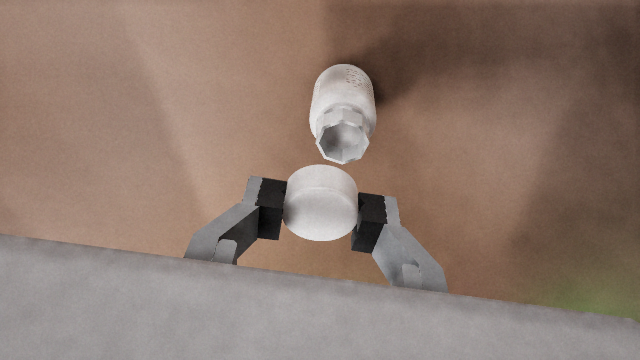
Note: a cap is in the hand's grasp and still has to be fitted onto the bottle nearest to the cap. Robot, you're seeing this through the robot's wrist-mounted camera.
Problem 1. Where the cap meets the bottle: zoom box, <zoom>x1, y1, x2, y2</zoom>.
<zoom>250, 100, 400, 250</zoom>
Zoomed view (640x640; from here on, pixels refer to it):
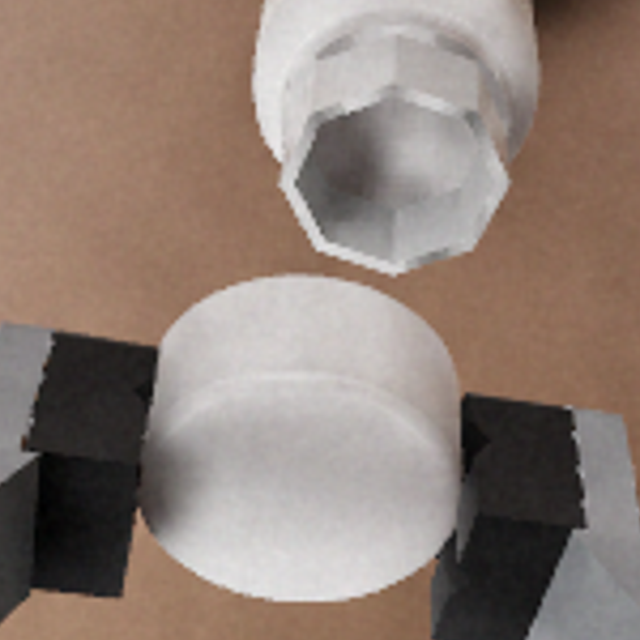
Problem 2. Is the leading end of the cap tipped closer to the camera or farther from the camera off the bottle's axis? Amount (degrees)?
2° closer
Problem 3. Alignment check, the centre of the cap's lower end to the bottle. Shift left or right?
right
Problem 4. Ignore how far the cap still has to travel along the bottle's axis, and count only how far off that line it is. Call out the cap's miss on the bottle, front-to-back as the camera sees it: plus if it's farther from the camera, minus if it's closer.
+6.7 mm
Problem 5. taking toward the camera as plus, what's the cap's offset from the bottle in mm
-6.7 mm
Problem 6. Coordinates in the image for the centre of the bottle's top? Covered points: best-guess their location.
[394, 184]
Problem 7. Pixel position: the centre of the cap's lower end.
[304, 392]
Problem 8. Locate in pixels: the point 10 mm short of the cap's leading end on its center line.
[299, 468]
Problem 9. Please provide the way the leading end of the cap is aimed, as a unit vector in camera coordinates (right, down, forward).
[0.05, -0.66, 0.75]
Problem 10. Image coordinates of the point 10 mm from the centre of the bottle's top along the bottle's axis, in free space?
[393, 239]
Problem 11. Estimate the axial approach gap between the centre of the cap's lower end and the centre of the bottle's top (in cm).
2.64
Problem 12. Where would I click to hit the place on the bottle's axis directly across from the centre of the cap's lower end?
[391, 343]
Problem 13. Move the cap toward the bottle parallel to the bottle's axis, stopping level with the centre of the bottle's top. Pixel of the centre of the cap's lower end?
[318, 231]
